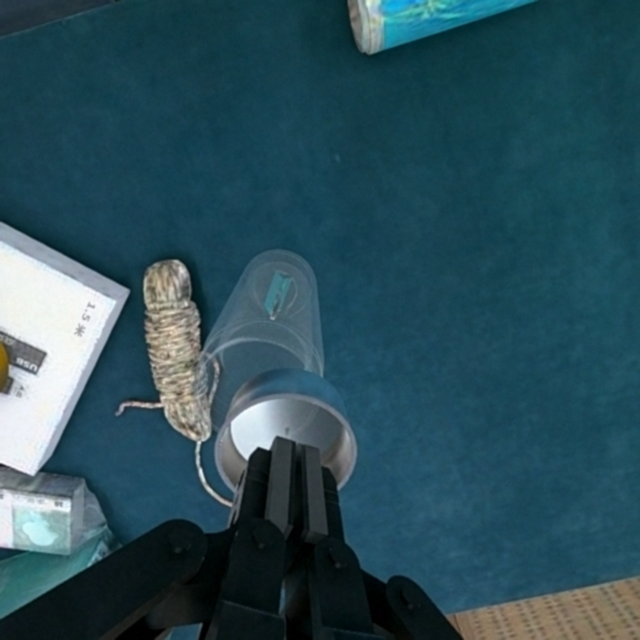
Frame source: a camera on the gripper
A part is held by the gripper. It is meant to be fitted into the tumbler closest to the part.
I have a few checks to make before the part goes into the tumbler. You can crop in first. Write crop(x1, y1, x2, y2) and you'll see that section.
crop(160, 240, 480, 560)
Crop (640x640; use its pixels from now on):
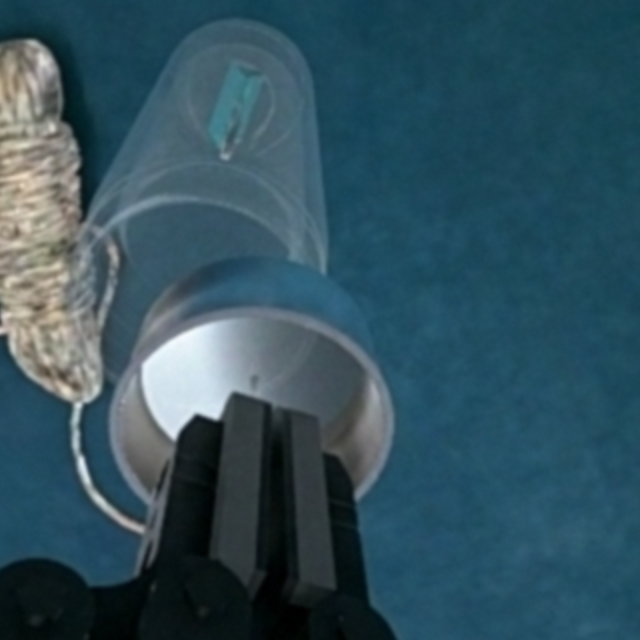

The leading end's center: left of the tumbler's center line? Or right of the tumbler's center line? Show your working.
Leading end at (255, 360), tumbler at (195, 307)
Gap along the axis ≈ 31.8 mm
Pushed straight in, it lands at (260, 282)
Its miss has a component of 61.4 px right
Scale that way ≈ 4.22 px/mm
Offset = 61.4 / 4.22 = 14.5 mm
Final answer: right

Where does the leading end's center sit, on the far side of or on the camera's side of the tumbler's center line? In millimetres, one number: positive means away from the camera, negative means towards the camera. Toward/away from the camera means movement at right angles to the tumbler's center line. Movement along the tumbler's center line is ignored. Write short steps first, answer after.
Leading end at (255, 360), tumbler at (195, 307)
Gap along the axis ≈ 31.8 mm
Pushed straight in, it lands at (260, 282)
Its miss has a component of 32.5 px towards the camera
Scale that way ≈ 3.68 px/mm
Offset = 32.5 / 3.68 = 8.8 mm
Final answer: -8.8
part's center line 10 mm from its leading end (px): (254, 391)
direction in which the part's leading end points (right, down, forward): [-0.05, -0.36, 0.93]
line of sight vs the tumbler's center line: 31°
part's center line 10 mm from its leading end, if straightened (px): (253, 390)
